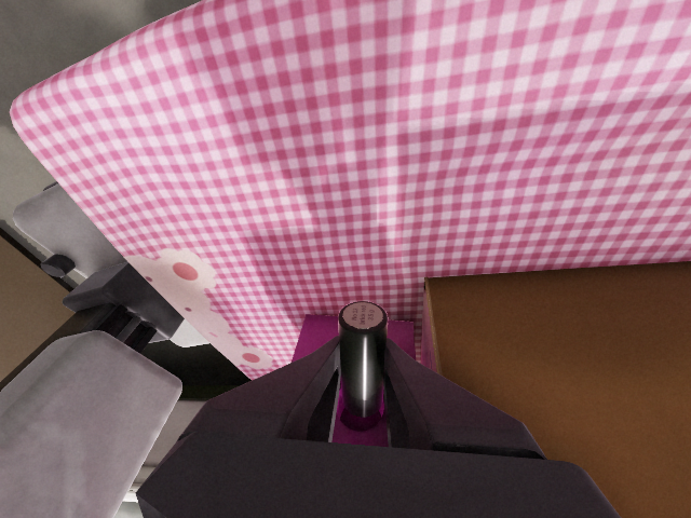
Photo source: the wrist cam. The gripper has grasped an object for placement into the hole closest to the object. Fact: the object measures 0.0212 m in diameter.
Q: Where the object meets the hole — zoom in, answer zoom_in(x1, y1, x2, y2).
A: zoom_in(260, 270, 450, 460)
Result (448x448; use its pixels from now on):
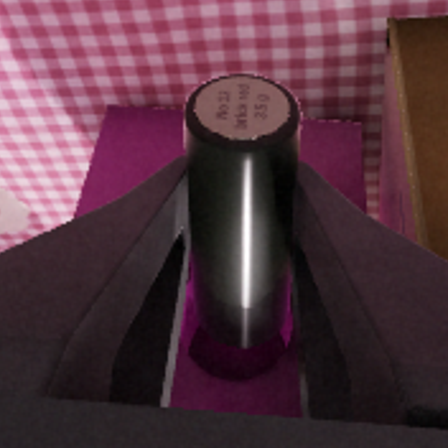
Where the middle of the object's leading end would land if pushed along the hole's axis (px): (241, 316)
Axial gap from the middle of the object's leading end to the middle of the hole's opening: 9.1 mm
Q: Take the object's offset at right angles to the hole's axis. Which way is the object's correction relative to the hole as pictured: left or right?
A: Left
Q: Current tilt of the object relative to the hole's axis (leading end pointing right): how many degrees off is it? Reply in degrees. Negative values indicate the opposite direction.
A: -2
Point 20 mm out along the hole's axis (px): (231, 276)
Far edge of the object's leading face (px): (237, 257)
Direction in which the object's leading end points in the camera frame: [0.03, 0.89, 0.46]
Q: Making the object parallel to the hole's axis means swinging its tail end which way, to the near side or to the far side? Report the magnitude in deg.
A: 13° to the near side
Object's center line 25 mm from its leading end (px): (241, 218)
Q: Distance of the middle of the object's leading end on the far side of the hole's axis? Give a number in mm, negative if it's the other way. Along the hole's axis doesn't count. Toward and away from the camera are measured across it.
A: -0.2
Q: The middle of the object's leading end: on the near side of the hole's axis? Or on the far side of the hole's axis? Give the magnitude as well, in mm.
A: 0.2 mm to the near side
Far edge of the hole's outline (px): (231, 258)
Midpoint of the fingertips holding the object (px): (241, 185)
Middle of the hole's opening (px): (234, 315)
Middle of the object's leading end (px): (240, 299)
